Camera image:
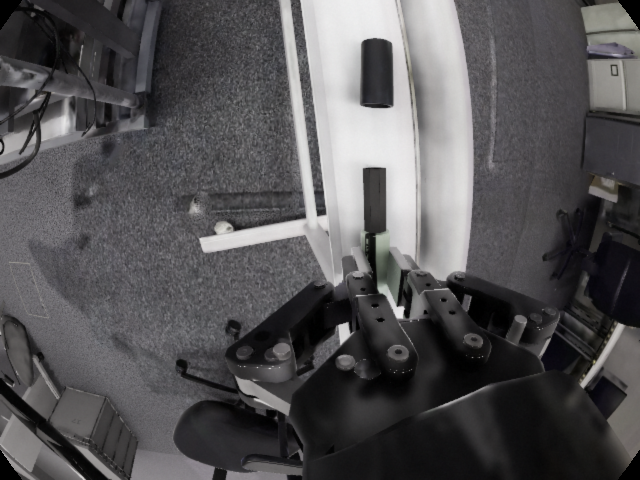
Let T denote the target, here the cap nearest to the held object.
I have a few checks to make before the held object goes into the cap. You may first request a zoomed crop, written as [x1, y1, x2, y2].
[280, 50, 500, 270]
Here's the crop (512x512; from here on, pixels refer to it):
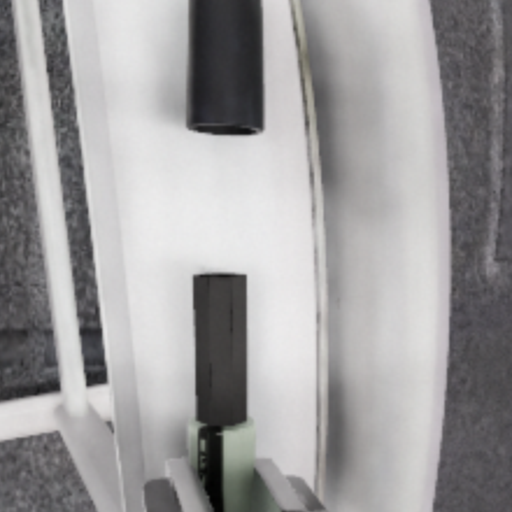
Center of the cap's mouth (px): (224, 130)
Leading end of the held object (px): (219, 274)
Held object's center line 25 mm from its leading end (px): (221, 375)
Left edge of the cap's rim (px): (192, 128)
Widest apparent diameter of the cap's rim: 64 px
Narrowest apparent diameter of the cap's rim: 10 px
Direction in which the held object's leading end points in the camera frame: [-0.07, -0.94, -0.33]
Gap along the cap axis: 0.0355 m
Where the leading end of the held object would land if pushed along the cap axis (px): (224, 128)
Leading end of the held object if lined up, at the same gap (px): (219, 274)
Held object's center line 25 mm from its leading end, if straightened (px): (213, 375)

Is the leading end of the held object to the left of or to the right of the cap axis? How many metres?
0.0001 m left

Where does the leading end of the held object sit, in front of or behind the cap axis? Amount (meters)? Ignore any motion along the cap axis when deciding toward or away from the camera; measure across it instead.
Can't tell exactly from this view: somewhere between 0.0050 m in front and 0.0110 m behind. I'd look again from closer, or from another side.
